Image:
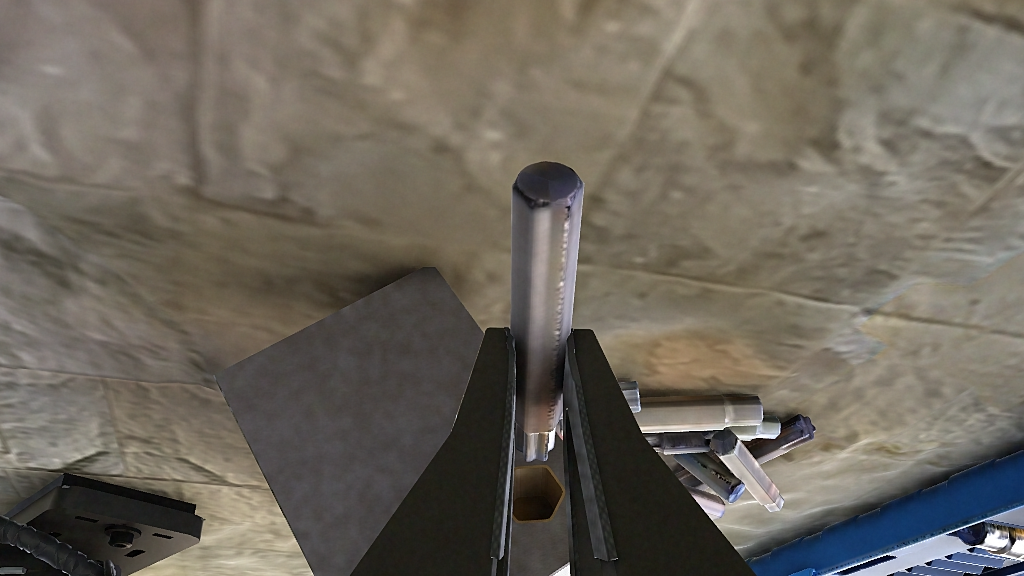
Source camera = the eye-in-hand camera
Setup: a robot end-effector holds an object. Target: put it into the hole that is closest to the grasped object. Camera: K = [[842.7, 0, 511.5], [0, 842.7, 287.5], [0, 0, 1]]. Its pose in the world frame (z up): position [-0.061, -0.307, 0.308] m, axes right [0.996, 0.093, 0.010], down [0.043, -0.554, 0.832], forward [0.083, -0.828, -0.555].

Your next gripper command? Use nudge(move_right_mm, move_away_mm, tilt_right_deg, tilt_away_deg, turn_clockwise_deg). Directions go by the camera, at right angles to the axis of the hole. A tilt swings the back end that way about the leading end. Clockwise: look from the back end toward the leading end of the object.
nudge(-0.2, 0.1, -1, -9, 0)

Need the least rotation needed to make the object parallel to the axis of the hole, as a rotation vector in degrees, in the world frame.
[9, 1, 1]

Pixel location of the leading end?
(534,448)

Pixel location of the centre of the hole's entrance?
(532,493)

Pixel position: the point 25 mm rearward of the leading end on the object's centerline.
(538,378)

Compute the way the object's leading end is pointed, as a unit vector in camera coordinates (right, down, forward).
[-0.01, 0.68, 0.73]

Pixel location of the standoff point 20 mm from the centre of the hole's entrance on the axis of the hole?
(533,461)

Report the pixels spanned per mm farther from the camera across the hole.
4.0

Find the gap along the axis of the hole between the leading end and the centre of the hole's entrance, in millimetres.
28.0

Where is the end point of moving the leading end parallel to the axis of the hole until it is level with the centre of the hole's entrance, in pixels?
(533,494)

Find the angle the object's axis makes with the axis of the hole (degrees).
9

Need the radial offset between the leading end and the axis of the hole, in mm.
0.3
